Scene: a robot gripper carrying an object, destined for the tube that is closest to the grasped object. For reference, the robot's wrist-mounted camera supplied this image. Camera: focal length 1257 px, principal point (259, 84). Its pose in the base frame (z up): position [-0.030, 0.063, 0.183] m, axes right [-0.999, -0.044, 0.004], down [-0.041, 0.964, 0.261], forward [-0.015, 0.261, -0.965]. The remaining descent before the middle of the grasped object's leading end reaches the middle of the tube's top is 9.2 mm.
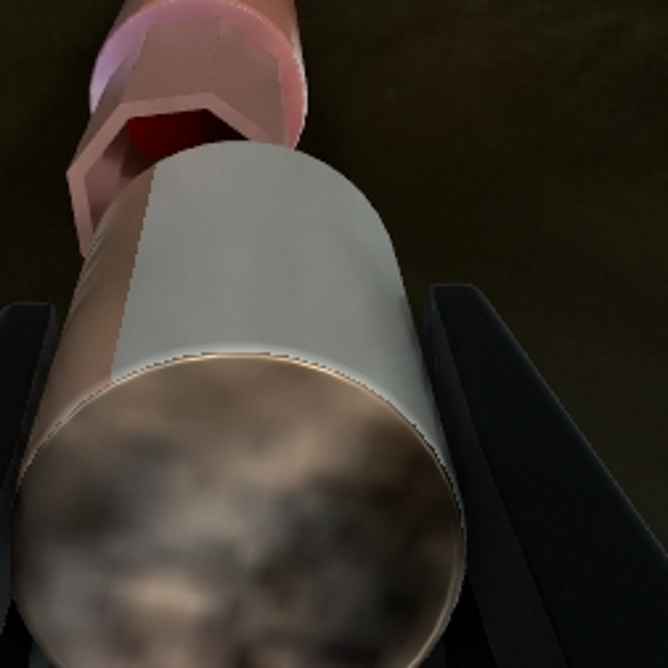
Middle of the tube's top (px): (181, 201)
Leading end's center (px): (241, 286)
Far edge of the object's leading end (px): (227, 425)
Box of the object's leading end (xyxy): [84, 137, 397, 425]
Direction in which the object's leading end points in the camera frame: [-0.01, -0.27, 0.96]
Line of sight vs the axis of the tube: 21°
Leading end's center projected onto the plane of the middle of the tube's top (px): (242, 244)

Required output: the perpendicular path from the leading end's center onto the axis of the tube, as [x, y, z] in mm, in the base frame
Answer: [5.5, -3.9, 0.0]

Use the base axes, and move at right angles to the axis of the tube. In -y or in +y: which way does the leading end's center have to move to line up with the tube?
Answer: -y

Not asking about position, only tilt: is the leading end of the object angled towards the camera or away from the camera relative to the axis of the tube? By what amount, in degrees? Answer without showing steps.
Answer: Towards, 1°

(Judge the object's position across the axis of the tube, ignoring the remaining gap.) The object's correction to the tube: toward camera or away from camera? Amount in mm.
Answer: Toward camera, 3.6 mm.

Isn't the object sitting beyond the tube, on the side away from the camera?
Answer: Yes

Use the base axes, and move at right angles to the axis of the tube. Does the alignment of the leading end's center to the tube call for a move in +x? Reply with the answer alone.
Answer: Yes
